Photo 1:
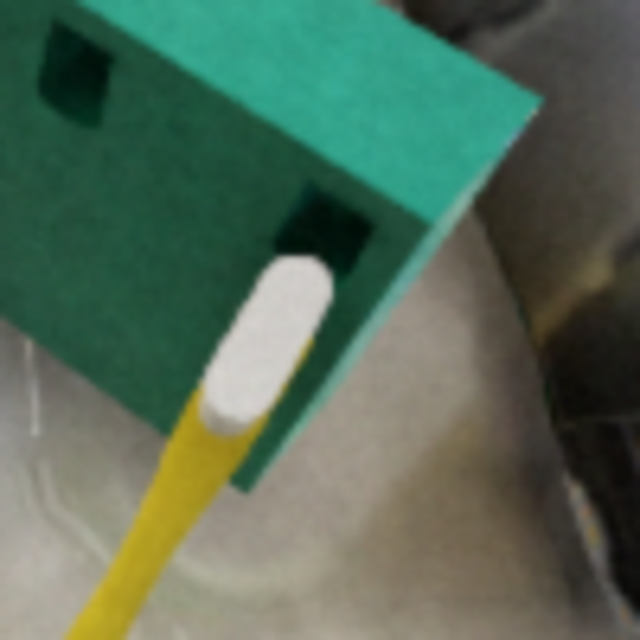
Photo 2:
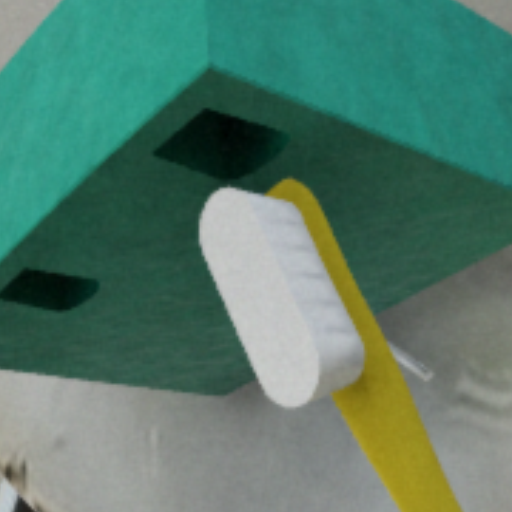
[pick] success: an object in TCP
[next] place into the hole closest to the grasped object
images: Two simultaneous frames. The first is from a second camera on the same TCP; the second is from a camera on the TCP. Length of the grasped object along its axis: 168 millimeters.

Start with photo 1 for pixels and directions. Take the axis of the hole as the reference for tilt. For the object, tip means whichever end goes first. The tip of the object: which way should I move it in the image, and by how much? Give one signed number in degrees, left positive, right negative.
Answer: -12°
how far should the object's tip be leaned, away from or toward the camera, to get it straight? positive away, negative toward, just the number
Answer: +12°
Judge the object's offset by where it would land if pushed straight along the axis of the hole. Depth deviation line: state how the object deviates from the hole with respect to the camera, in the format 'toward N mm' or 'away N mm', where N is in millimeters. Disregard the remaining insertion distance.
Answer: away 1.2 mm
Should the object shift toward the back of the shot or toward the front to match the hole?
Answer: Toward the front
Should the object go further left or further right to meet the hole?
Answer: left
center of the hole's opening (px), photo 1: (320, 240)
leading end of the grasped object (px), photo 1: (302, 280)
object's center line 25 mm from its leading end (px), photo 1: (229, 406)
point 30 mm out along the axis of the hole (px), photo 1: (218, 347)
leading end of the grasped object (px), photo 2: (247, 191)
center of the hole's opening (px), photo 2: (224, 147)
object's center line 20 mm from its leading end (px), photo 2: (308, 323)
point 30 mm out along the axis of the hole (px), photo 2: (247, 355)
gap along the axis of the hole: 0.76 cm
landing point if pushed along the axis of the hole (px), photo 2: (242, 143)
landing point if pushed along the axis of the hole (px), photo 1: (326, 254)
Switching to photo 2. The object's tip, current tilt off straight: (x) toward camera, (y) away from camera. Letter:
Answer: x
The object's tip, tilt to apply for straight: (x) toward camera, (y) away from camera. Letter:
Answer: y
